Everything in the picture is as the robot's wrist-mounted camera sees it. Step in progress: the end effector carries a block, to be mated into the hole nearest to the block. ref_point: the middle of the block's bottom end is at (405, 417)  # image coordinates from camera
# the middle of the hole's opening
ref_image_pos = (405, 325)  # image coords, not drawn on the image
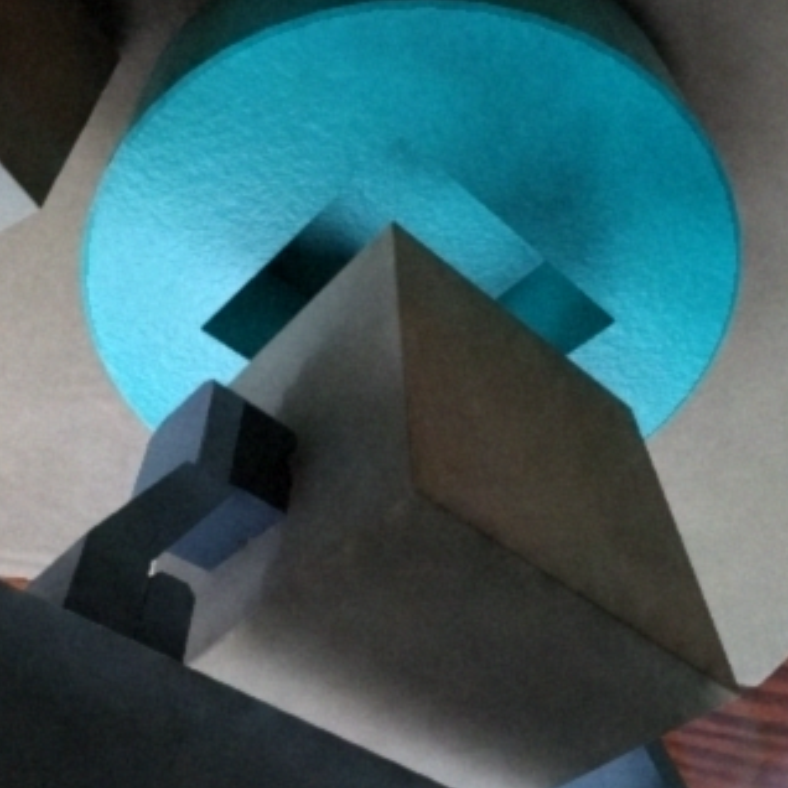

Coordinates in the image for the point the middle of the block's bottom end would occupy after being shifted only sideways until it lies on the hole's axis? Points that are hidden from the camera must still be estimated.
(409, 415)
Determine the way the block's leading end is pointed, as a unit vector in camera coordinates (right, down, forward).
[0.00, -0.60, 0.80]
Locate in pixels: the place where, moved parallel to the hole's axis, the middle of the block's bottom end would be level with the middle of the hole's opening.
(401, 327)
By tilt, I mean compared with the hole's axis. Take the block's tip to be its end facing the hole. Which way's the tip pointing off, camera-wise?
Away from the camera.
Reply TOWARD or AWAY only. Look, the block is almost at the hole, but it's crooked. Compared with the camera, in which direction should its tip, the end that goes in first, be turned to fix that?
TOWARD
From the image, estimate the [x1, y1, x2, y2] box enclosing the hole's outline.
[198, 133, 617, 465]
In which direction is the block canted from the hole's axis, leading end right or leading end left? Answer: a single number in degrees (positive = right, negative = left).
-2
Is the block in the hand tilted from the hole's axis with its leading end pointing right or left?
left
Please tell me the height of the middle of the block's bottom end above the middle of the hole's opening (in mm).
26.4 mm
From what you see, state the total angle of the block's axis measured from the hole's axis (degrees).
4°
